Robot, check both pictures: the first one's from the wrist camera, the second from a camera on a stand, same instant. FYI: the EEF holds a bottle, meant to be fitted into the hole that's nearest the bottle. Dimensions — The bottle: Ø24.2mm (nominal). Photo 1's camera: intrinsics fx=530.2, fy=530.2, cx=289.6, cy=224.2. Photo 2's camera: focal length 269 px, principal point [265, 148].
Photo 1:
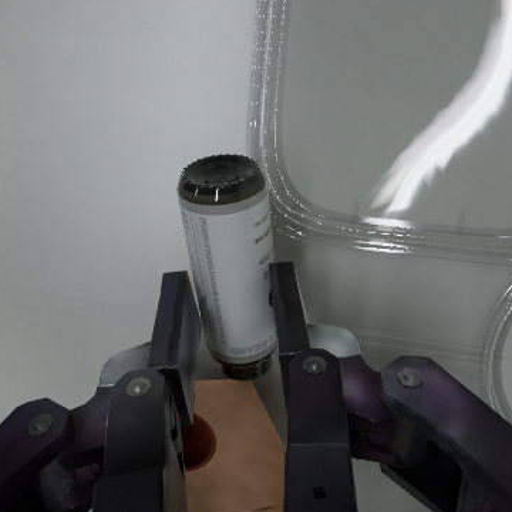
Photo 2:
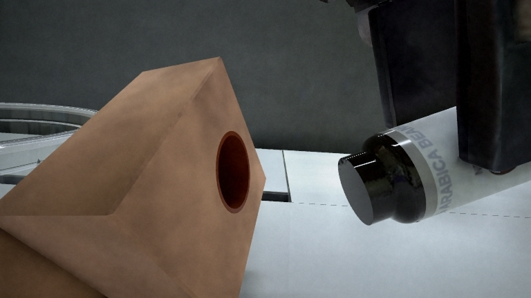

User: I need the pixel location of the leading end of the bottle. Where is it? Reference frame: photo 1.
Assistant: [246, 359]
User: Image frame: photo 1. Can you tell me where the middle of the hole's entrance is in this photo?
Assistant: [177, 437]
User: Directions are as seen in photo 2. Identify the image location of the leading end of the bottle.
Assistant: [353, 190]
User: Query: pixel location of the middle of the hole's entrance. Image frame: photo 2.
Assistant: [235, 171]
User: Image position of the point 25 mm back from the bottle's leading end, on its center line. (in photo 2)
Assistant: [441, 159]
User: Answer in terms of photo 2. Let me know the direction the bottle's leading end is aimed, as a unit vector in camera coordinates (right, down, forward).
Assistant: [-0.95, 0.32, -0.05]
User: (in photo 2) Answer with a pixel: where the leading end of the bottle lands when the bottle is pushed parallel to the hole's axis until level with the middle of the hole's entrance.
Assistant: [221, 194]
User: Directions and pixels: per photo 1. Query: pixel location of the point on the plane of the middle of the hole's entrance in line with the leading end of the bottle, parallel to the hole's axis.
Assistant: [213, 441]
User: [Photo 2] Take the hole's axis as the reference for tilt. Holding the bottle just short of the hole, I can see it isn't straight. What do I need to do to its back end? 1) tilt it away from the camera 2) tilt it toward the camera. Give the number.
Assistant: 2
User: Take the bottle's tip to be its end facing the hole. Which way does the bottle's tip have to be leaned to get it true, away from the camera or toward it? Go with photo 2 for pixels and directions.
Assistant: Away
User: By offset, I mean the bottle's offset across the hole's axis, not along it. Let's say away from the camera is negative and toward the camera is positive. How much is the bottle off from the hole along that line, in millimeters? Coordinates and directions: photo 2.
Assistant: +11.0 mm
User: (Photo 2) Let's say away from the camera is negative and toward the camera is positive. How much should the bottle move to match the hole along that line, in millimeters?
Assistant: -11.0 mm
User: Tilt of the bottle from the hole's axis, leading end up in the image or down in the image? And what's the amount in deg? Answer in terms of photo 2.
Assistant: down, 16.7°
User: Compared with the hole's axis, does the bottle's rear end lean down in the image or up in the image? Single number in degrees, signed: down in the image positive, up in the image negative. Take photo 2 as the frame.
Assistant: -16.7
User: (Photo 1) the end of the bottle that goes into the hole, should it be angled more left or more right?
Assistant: left
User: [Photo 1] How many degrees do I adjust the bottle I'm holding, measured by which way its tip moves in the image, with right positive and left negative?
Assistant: -21.6°
